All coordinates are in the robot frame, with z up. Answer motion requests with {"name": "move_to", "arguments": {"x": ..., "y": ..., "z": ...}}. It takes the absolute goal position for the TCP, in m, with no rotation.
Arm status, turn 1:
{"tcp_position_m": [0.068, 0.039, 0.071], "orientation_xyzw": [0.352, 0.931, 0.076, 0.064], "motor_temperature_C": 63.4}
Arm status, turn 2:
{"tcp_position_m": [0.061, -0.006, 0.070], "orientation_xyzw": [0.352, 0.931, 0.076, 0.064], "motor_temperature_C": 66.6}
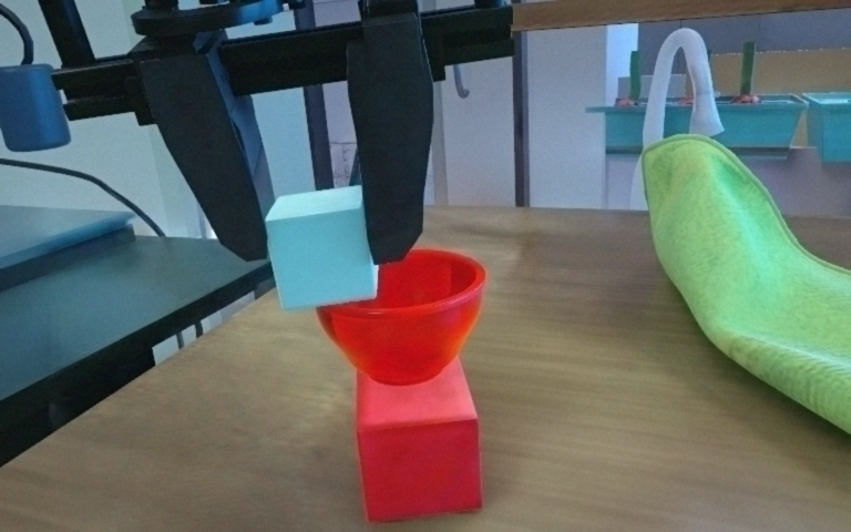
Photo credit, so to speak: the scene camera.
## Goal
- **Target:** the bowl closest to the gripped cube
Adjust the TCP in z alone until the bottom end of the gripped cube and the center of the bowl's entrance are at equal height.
{"name": "move_to", "arguments": {"x": 0.061, "y": -0.006, "z": 0.069}}
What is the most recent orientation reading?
[0.352, 0.931, 0.076, 0.064]
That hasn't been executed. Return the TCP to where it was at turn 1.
{"name": "move_to", "arguments": {"x": 0.068, "y": 0.039, "z": 0.071}}
